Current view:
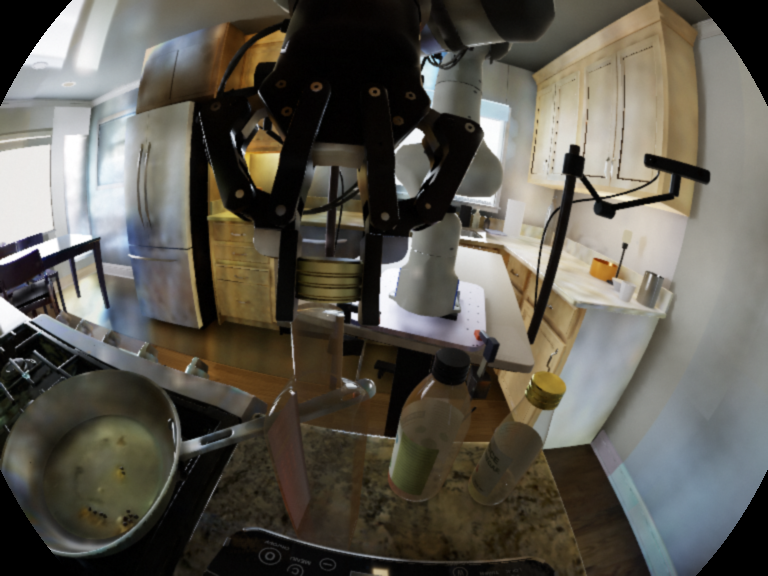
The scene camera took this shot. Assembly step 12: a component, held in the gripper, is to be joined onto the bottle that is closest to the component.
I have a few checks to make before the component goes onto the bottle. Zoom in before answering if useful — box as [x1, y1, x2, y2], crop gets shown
[250, 210, 370, 330]
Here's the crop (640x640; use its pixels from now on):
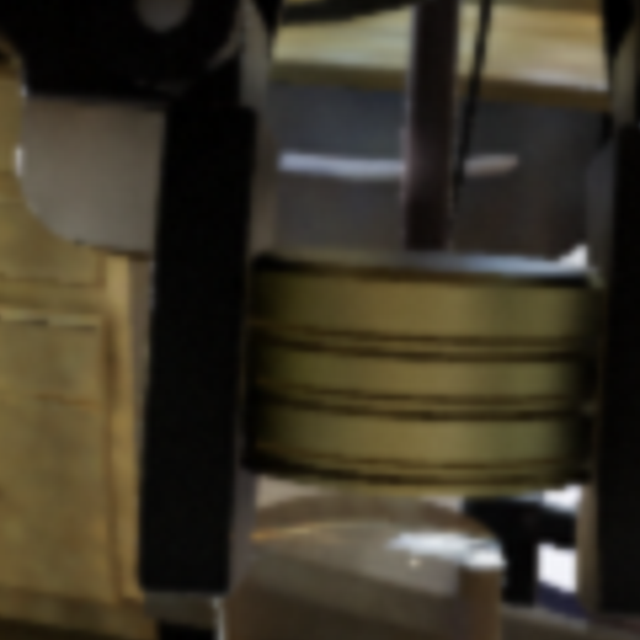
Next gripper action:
Tilt the component's upper end 14° to the near side, pivoting on its lower end. Move the component 5 mm left and 1 mm to the far side. Then push it straight on.
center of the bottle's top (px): [358, 553]
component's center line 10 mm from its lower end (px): [421, 340]
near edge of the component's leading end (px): [419, 499]
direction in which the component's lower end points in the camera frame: [-0.07, 0.99, 0.14]
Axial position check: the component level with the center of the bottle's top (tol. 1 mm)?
no
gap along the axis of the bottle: 9 mm
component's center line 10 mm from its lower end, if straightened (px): [419, 347]
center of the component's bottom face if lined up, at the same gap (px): [359, 455]
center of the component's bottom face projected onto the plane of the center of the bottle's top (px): [412, 560]
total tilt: 14°
